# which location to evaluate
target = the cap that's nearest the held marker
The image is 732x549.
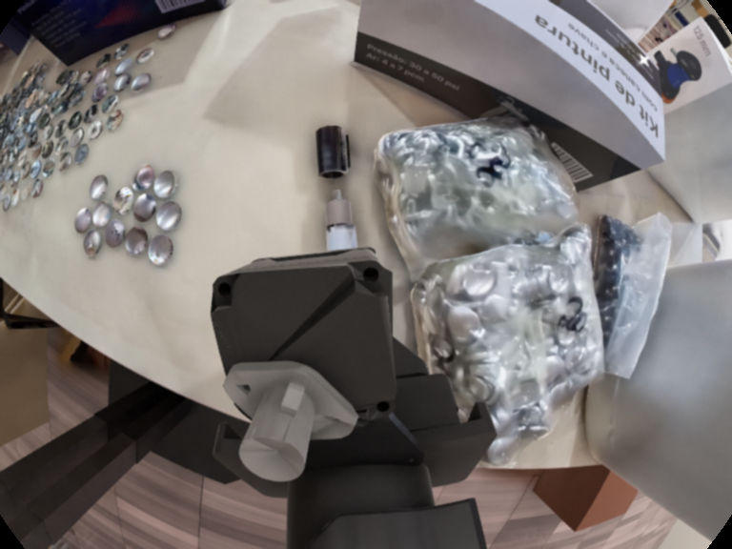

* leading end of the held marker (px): (336, 189)
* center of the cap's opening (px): (333, 174)
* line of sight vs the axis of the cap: 70.7 degrees
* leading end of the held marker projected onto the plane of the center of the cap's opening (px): (335, 173)

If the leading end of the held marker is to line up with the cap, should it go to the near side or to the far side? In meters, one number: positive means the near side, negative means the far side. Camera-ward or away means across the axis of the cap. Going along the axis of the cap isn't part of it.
-0.0020

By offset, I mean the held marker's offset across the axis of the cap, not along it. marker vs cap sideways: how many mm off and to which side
1.7 mm, right

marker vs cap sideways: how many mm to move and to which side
1.7 mm, left
